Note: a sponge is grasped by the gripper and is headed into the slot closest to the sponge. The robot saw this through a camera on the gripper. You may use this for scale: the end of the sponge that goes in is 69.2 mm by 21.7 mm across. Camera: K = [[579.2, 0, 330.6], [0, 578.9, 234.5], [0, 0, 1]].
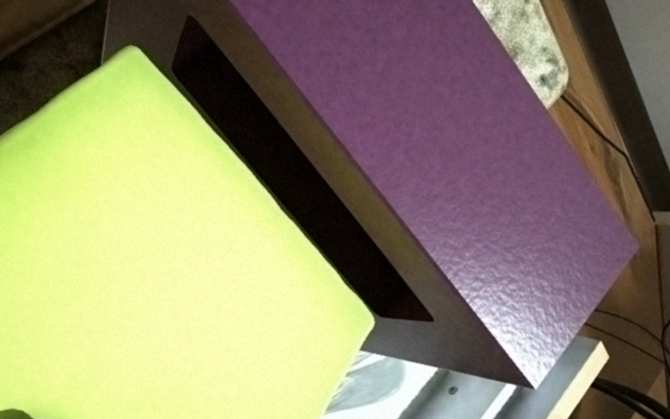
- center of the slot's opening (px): (299, 189)
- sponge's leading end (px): (242, 205)
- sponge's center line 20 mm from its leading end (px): (181, 274)
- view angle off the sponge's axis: 55°
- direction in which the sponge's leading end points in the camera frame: [0.45, -0.65, 0.62]
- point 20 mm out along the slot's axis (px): (228, 253)
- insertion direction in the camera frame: [0.67, -0.65, 0.36]
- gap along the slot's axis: 1.1 cm
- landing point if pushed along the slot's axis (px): (282, 170)
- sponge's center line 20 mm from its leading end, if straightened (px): (164, 273)

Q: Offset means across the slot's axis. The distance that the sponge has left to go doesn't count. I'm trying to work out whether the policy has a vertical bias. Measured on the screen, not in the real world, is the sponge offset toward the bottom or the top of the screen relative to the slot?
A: Top

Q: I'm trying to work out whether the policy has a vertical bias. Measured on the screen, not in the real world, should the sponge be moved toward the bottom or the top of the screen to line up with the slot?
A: Bottom

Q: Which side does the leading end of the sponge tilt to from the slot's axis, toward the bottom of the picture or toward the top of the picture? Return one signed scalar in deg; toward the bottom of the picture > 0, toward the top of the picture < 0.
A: -6

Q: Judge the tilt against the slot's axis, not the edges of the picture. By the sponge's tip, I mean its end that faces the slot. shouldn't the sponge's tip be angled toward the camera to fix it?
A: yes

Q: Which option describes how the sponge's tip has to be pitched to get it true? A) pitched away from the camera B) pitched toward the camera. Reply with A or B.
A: B

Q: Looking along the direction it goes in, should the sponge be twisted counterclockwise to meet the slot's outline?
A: Yes.

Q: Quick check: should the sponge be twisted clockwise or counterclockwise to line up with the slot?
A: counterclockwise

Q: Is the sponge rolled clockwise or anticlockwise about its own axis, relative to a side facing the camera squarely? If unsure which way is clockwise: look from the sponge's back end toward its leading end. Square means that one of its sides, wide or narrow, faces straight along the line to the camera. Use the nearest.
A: clockwise
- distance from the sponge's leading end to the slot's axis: 0.5 cm
